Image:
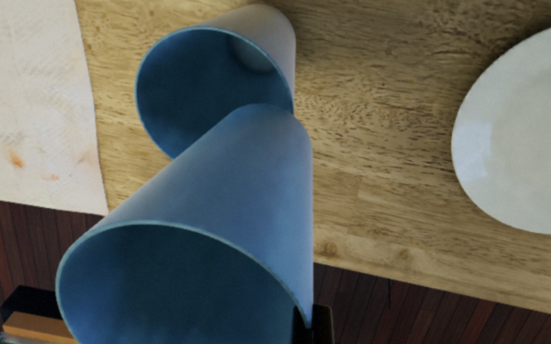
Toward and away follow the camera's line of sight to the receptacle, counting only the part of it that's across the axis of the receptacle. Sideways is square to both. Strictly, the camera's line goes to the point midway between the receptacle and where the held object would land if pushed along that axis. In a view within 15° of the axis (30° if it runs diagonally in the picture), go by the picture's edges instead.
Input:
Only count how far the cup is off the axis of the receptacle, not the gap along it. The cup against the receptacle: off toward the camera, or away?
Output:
away

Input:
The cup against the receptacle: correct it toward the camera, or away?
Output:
toward the camera

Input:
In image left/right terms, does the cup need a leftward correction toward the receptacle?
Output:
Yes

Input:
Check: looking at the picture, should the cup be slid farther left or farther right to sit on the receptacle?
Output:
Farther left
